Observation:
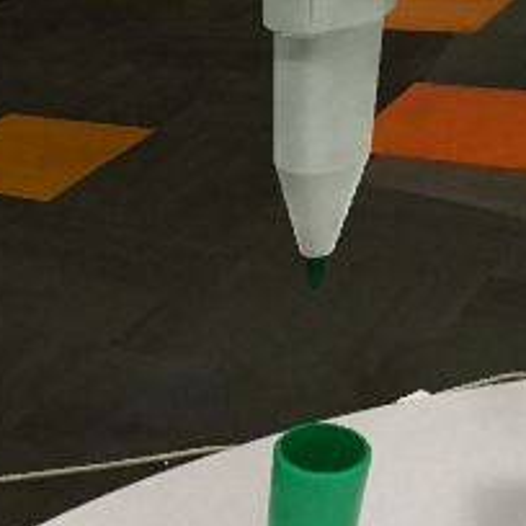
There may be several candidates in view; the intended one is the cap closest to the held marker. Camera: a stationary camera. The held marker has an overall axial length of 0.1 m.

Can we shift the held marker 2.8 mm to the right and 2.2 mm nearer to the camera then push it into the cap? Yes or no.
No. Tilt the held marker's upper end 3° to the right and 4° further from the camera, pivoting on its leading end. Then make that move, and slide it straight in.
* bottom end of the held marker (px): (314, 297)
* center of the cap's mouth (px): (322, 448)
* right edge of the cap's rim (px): (366, 450)
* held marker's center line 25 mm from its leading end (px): (328, 10)

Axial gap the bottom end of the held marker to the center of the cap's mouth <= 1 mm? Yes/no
no
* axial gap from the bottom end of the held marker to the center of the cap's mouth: 16.8 mm
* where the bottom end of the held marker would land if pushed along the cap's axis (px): (298, 435)
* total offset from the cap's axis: 3.5 mm
